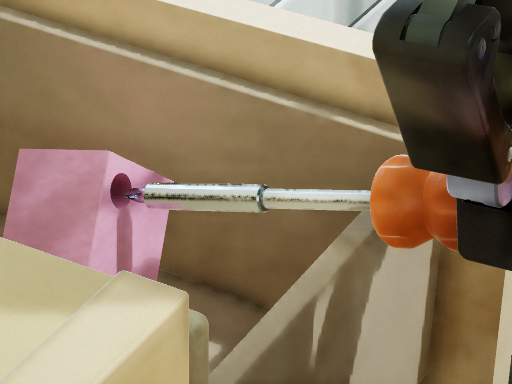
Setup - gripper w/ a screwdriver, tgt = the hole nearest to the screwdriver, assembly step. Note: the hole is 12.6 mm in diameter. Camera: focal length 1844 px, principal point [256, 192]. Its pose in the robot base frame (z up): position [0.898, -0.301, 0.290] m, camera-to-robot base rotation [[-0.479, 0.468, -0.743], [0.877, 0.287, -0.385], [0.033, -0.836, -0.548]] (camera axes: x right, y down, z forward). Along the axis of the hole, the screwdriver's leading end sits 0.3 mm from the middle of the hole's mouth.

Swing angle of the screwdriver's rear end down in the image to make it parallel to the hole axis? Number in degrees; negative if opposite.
1
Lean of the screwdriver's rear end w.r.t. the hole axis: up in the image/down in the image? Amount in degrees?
up, 1 degree
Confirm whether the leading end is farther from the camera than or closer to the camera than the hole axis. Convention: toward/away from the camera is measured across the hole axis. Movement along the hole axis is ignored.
farther
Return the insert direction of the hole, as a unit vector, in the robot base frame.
[0.00, -0.96, -0.29]
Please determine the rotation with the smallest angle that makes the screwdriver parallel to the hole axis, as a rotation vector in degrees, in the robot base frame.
[-1, 0, 0]
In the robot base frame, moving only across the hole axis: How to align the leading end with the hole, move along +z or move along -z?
+z
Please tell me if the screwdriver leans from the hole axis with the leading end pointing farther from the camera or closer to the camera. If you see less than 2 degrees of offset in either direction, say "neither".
neither
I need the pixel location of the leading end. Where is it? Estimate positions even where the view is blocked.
[124, 195]
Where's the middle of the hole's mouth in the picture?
[121, 191]
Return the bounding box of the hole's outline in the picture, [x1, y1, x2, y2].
[110, 172, 131, 209]
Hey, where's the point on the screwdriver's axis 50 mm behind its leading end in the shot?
[245, 198]
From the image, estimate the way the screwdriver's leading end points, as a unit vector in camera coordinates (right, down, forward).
[-0.85, -0.02, 0.53]
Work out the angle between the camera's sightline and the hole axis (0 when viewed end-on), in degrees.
54 degrees
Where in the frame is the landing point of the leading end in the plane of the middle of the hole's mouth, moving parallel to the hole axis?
[123, 195]
